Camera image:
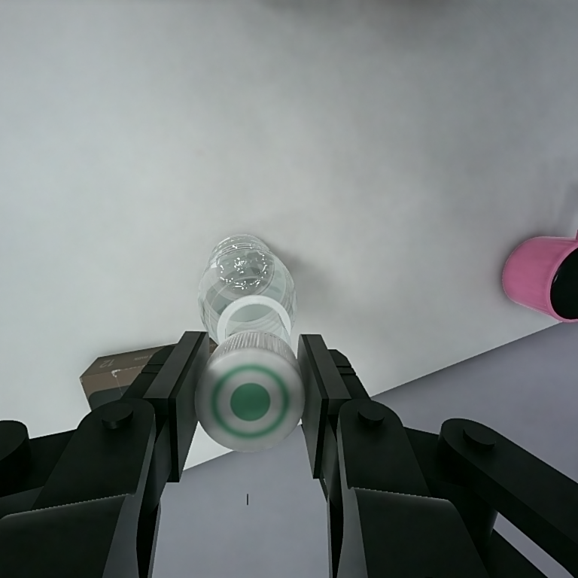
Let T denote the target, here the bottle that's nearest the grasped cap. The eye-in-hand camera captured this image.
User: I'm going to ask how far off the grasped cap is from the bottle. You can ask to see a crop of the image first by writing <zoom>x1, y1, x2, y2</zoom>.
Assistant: <zoom>160, 260, 330, 430</zoom>
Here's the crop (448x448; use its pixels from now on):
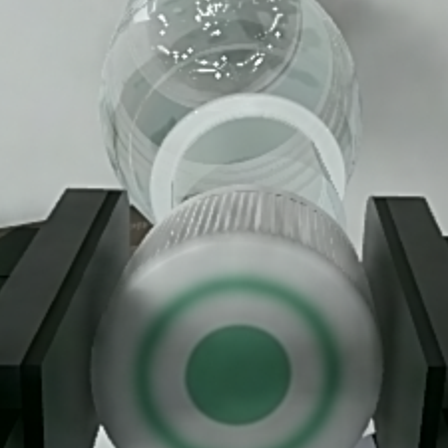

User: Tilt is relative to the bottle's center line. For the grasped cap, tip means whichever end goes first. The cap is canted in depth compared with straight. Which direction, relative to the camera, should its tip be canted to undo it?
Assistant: Toward the camera

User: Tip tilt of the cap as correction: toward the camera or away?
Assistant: As correction, the tip should be tilted 10° toward the camera.

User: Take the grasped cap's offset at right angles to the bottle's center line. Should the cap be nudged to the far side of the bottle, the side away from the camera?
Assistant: No

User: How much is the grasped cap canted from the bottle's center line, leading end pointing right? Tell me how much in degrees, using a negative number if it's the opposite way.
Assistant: +6

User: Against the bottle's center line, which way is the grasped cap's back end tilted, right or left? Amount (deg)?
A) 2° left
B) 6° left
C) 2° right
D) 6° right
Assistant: B

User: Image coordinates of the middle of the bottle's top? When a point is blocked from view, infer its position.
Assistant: (260, 237)

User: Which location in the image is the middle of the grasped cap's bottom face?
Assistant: (247, 299)

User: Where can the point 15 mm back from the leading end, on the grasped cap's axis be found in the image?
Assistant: (241, 354)

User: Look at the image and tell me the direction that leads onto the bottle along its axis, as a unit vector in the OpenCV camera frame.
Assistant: [-0.20, -0.26, 0.94]

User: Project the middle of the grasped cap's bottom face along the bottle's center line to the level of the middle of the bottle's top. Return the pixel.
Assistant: (239, 248)
